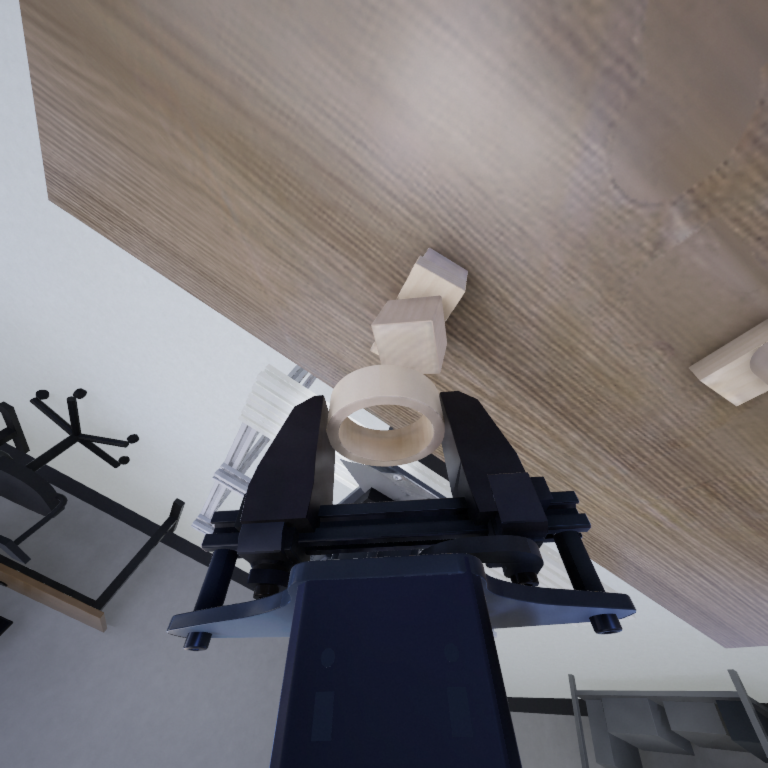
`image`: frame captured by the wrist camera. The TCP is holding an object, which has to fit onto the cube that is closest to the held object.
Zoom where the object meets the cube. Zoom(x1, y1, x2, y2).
zoom(290, 300, 520, 530)
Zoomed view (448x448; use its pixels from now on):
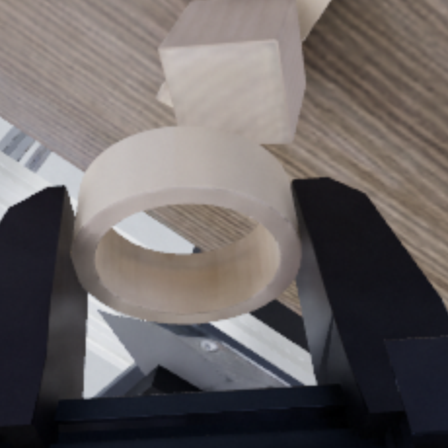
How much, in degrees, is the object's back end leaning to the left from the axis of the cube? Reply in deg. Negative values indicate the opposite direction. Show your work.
Leading end at (185, 203)
10 mm back along its center line: (186, 243)
If it were straight, that would be at (171, 236)
The difference has a component of 16.5 px to the right
At about 5.37 px/mm, that's 16.5 / 5.37 = 3.1 mm
Its back end leans asin(3.1 / 10) = 18° that way, so its leading end points to the left
Final answer: -18
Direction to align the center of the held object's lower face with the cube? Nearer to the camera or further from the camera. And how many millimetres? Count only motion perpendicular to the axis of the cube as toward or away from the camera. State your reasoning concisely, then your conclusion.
Leading end at (185, 203), cube at (225, 97)
Gap along the axis ≈ 38.5 mm
Pushed straight on, it lands at (225, 105)
Its miss has a component of 7.0 px further from the camera
Scale that way ≈ 3.46 px/mm
Offset = 7.0 / 3.46 = 2.0 mm
Final answer: Nearer, 2.0 mm
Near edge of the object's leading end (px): (219, 125)
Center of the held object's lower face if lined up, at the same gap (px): (185, 194)
